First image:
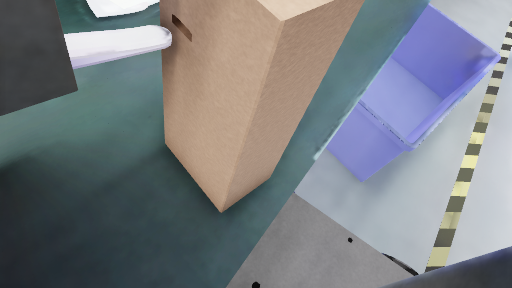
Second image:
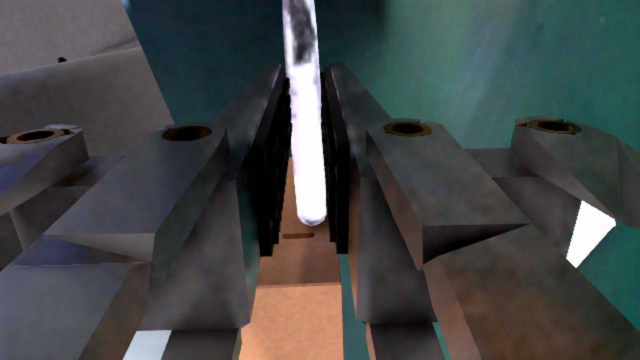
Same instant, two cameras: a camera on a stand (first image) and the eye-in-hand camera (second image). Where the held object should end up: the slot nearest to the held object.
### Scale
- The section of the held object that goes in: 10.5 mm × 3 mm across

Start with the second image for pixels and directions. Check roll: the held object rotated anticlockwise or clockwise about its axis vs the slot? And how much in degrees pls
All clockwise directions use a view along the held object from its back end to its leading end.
anticlockwise, 2.3°

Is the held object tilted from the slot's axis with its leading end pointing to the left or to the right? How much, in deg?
right, 0.6°

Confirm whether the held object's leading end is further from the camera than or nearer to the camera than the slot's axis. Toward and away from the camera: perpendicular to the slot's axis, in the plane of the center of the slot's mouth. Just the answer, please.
further

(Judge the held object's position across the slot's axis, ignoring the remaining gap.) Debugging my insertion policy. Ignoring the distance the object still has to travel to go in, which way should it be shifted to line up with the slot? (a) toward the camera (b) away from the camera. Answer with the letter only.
a

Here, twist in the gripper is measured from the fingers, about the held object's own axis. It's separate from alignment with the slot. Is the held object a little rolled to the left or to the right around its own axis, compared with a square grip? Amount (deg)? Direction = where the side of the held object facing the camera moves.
right, 2.2°

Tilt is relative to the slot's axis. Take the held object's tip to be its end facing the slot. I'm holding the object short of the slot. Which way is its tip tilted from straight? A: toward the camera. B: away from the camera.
B

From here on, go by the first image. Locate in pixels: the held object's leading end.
[168, 33]

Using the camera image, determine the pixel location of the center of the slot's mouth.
[181, 27]

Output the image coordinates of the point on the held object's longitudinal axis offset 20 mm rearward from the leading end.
[113, 43]

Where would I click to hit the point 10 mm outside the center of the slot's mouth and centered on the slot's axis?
[154, 36]

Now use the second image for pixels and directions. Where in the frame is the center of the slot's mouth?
[298, 235]

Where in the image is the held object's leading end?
[312, 223]

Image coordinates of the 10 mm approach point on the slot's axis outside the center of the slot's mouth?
[296, 210]

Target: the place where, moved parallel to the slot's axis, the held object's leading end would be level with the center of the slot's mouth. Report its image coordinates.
[312, 227]

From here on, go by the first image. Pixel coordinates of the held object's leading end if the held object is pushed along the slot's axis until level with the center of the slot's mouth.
[172, 32]
